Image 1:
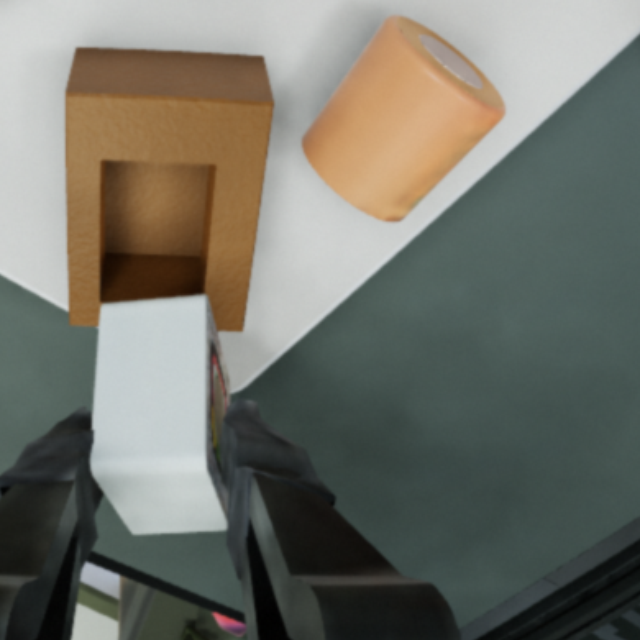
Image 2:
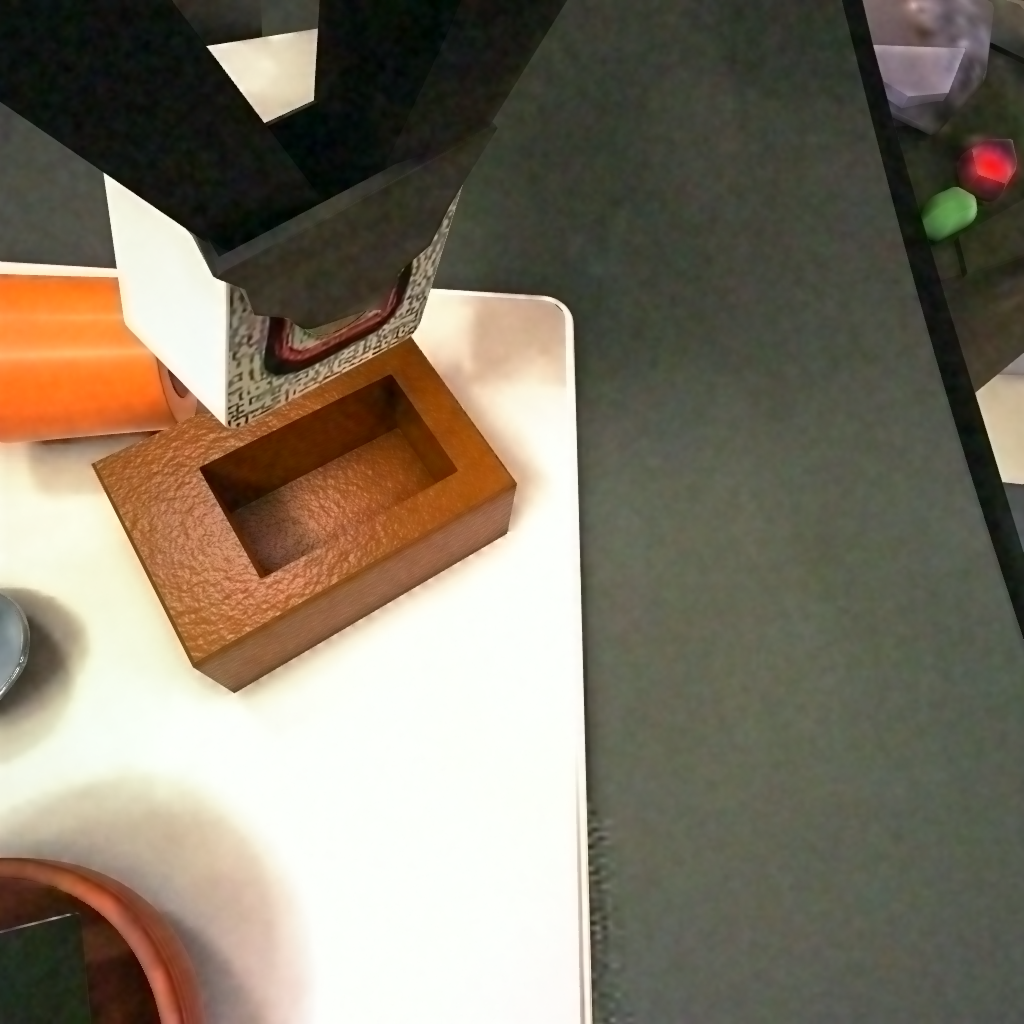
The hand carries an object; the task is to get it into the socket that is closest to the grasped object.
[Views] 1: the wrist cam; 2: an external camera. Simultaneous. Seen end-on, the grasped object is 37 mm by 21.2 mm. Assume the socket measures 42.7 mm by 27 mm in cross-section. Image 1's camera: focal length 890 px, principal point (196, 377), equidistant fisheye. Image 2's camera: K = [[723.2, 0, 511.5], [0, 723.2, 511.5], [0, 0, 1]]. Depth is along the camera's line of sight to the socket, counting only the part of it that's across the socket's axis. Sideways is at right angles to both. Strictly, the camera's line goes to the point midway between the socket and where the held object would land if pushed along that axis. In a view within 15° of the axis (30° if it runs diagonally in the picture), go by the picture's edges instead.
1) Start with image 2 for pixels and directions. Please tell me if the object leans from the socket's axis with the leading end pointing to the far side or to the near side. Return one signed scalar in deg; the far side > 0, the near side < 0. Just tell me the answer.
-3
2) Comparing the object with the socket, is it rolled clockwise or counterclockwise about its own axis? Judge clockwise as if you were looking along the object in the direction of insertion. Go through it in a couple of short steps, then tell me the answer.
Across its leading end, its midline runs from (177, 384) to (371, 294)
Matched to the socket, that would run from (160, 362) to (386, 311)
So it's rolled about 13° counterclockwise
=> counterclockwise
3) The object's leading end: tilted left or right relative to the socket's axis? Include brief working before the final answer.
Leading end at (283, 334)
30 mm back along its center line: (302, 154)
If it were straight, that would be at (228, 169)
The difference has a component of 76.4 px right
At about 8.82 px/mm, that's 76.4 / 8.82 = 8.7 mm
Its rear end leans asin(8.7 / 30) = 17° that way, so its leading end points left
=> left
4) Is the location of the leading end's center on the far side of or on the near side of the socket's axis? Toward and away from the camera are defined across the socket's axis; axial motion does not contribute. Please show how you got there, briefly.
Image 2: leading end at (283, 334), socket at (330, 469)
Image 1: leading end at (170, 341), socket at (154, 237)
Let g be the gap along the axis, d the offset away from image 2's camera, and s the offset to the right in image 2
s ≈ -0.3 mm
In image 2 it looks 21.3 mm out along the axis: 0.47 g + 0.88 d = 21.3
In image 1 it looks 3.8 mm across the axis (right is positive): 0.97 d - 0.23 s = 3.8
Solving: g = 38.1 mm, d = 3.8 mm
=> far side
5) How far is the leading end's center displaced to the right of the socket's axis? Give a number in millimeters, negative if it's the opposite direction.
-0.3
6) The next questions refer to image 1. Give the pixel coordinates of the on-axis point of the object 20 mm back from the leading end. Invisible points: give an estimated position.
(168, 425)
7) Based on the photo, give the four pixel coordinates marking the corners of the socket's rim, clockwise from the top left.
(100, 159), (216, 164), (202, 306), (99, 302)
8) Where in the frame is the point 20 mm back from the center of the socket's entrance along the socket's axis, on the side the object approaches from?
(153, 287)
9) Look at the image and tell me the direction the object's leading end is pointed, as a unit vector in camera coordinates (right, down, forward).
[0.01, -0.87, 0.49]
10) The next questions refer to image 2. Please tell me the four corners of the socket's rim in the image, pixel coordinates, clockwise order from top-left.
(198, 467), (391, 373), (458, 471), (260, 579)
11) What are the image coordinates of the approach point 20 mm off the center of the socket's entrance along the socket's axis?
(313, 416)
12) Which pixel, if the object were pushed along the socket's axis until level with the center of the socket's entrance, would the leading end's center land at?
(323, 453)
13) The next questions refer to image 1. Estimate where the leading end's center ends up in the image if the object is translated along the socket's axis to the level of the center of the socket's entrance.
(170, 239)
